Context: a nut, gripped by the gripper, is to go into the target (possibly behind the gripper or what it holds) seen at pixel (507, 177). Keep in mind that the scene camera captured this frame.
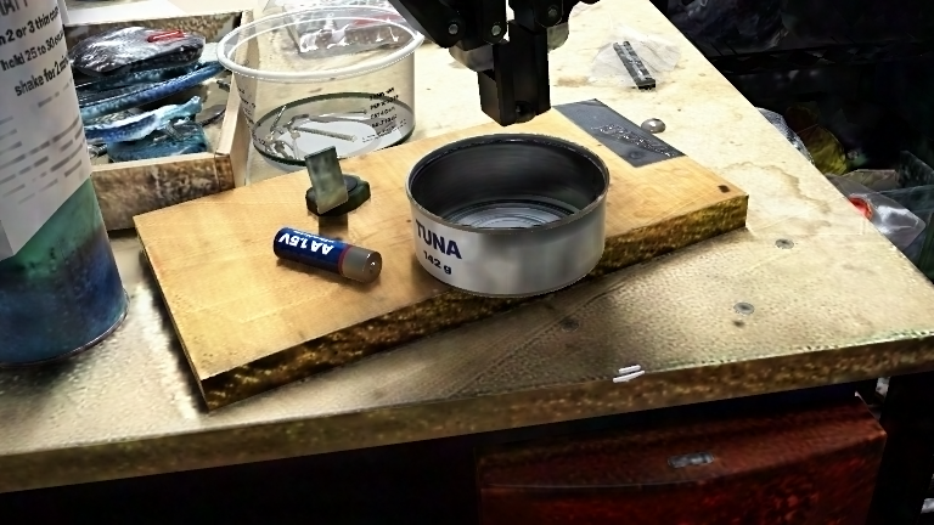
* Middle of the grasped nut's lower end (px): (518, 115)
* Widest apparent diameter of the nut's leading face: 35 px
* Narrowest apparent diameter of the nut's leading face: 17 px
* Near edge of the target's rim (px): (508, 227)
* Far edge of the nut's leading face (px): (518, 107)
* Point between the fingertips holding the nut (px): (515, 111)
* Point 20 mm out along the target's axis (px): (505, 133)
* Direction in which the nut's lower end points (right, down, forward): [0.08, 0.79, 0.61]
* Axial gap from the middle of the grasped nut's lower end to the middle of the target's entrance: 18.2 mm
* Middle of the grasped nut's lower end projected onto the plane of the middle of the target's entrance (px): (519, 153)
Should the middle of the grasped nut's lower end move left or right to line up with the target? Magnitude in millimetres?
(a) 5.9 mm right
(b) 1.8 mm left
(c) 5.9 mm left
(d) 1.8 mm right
c
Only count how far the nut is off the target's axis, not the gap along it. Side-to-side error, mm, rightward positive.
5.9 mm
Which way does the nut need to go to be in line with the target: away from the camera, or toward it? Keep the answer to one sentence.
It needs to go toward the camera.
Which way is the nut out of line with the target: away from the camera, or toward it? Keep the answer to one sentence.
It is out of line away from the camera.
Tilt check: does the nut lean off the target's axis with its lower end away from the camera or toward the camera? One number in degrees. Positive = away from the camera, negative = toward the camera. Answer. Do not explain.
+5
